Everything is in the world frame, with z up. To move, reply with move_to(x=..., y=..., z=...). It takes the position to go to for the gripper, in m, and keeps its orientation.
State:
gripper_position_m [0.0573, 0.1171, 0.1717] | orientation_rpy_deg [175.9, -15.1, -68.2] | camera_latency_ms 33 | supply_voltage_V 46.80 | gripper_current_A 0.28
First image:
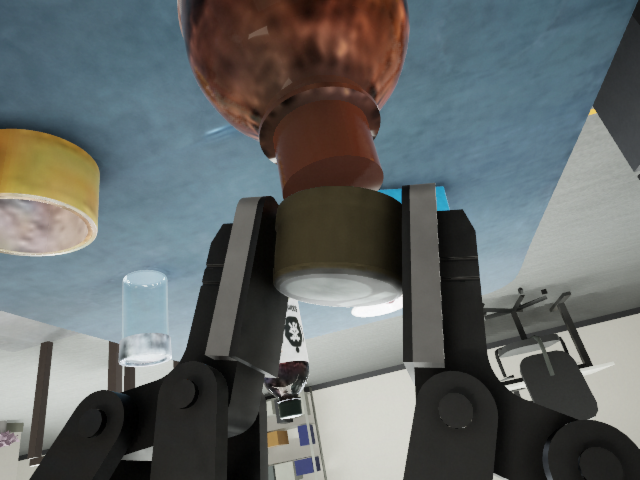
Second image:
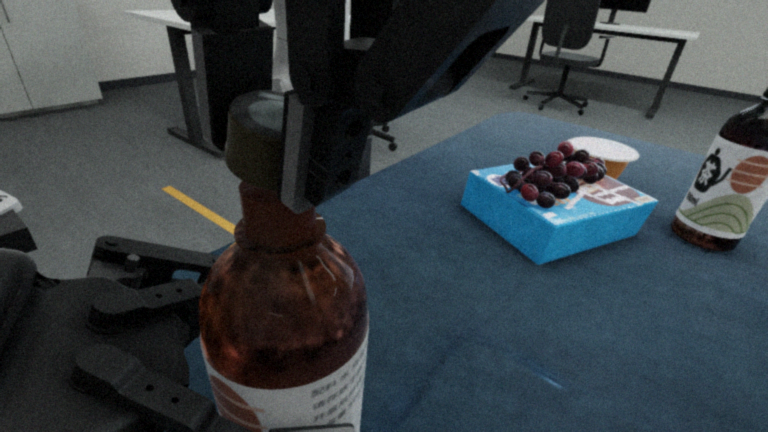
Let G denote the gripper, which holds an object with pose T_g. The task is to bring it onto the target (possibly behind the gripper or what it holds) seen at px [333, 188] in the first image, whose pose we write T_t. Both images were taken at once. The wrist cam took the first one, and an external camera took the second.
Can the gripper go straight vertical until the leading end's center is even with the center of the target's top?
move_to(x=0.0573, y=0.1171, z=0.1632)
